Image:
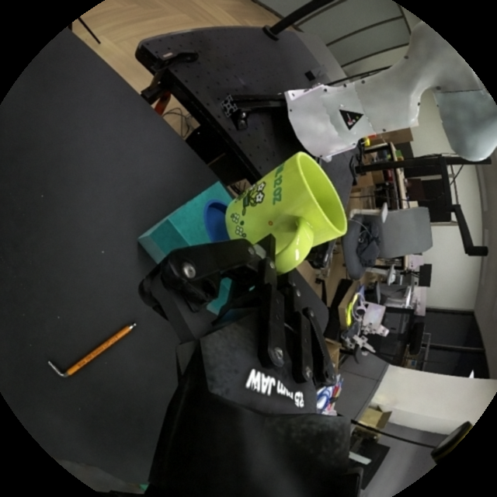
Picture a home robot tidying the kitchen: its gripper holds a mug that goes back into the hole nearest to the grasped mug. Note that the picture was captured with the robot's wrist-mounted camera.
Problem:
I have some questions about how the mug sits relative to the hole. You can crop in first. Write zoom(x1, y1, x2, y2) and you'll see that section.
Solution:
zoom(170, 160, 340, 330)
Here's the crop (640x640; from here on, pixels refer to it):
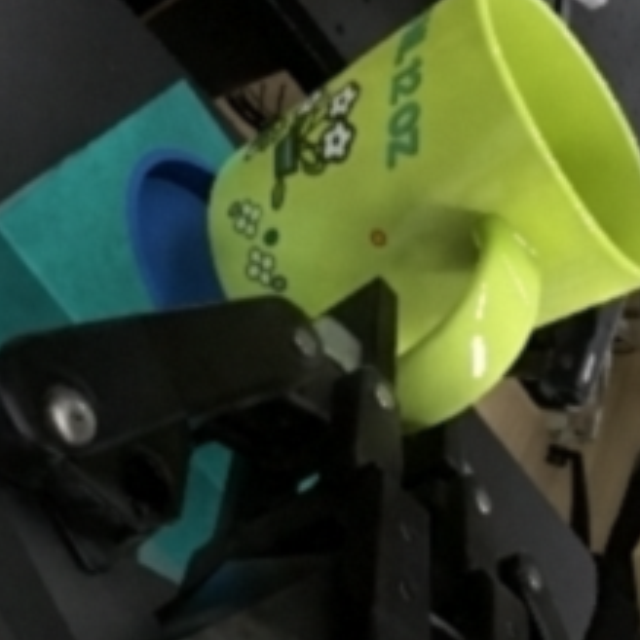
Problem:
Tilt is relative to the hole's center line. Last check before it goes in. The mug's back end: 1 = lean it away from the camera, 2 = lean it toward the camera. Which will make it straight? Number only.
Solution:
1
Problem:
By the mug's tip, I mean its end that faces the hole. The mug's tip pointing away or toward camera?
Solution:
away
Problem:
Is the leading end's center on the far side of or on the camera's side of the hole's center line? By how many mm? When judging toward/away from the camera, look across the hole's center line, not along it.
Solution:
4.8 mm to the far side
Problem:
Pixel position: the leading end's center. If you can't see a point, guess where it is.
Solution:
(314, 265)
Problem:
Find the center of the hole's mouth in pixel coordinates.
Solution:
(234, 277)
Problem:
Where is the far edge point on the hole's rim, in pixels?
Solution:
(281, 253)
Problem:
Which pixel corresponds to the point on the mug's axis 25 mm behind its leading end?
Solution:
(374, 232)
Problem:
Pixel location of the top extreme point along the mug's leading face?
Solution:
(247, 149)
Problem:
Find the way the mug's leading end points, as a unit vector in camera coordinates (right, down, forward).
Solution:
[-0.67, 0.33, 0.66]
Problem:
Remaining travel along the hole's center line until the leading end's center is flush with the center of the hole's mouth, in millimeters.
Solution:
23.8 mm
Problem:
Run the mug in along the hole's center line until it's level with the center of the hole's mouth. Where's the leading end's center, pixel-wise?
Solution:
(253, 299)
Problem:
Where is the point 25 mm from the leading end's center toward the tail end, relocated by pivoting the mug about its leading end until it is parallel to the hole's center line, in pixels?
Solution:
(383, 228)
